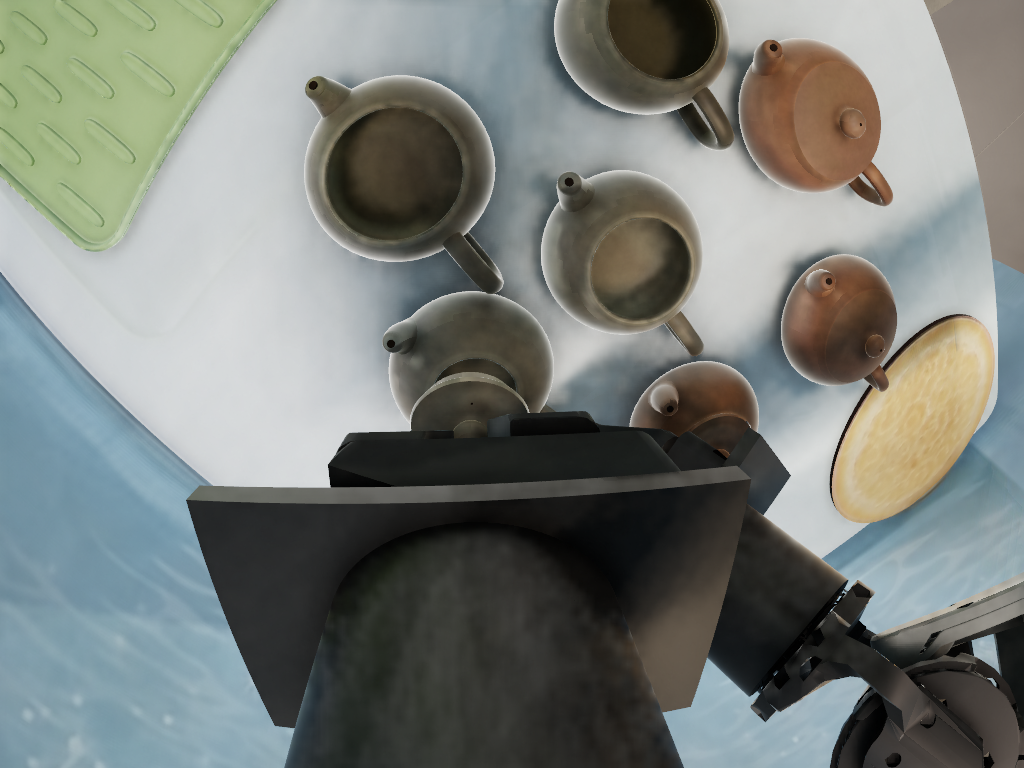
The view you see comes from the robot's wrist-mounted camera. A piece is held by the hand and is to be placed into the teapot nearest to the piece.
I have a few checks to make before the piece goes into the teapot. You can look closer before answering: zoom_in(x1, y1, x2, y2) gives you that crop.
zoom_in(370, 260, 610, 500)
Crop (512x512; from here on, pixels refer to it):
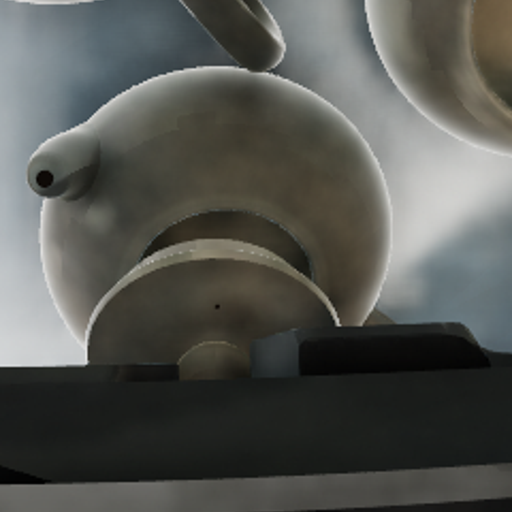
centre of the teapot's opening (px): [223, 294]
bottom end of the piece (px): [212, 316]
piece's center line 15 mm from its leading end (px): [214, 375]
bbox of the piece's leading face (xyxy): [111, 236, 312, 386]
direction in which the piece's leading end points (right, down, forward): [-0.09, -0.63, 0.77]
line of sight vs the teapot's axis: 31 degrees
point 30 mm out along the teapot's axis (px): [231, 375]
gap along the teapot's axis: 33.6 mm
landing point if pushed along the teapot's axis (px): [205, 229]
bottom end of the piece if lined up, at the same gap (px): [233, 386]
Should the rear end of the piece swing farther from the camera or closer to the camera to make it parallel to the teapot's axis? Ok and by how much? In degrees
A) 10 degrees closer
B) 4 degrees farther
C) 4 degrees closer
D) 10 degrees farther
A
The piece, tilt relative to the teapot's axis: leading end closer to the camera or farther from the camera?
closer
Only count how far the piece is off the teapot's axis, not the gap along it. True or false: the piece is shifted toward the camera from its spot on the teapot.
True
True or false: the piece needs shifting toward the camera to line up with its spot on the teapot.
False
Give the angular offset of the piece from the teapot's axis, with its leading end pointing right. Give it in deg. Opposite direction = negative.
+2
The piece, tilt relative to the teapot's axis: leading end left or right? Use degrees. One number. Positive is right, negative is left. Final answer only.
+2
